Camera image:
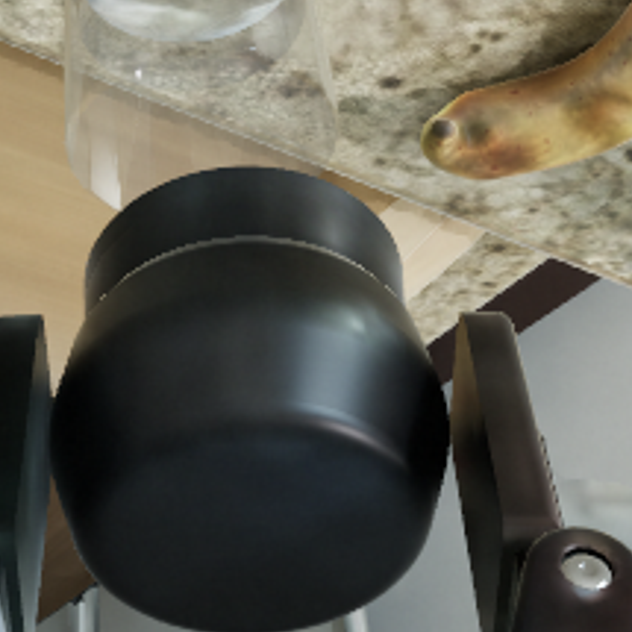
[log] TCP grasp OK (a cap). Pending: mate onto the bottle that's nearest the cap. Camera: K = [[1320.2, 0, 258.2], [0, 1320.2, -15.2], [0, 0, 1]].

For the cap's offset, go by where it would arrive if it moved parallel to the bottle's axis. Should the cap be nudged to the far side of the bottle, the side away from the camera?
No

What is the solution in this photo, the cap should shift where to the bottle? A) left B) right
A

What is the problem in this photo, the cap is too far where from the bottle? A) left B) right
B

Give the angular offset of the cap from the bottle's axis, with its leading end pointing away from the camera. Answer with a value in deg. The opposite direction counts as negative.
12.7

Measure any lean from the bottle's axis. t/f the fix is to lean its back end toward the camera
false

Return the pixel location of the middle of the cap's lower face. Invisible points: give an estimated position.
(244, 287)

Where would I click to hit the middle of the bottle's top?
(203, 148)

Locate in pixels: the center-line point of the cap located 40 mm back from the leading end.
(252, 522)

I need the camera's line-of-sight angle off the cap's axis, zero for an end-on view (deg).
45.0 degrees

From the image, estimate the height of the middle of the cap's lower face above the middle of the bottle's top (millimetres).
23 mm

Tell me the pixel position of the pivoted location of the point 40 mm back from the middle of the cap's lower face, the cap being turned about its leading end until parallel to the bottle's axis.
(272, 557)

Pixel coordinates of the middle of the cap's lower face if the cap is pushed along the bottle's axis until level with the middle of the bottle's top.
(231, 163)
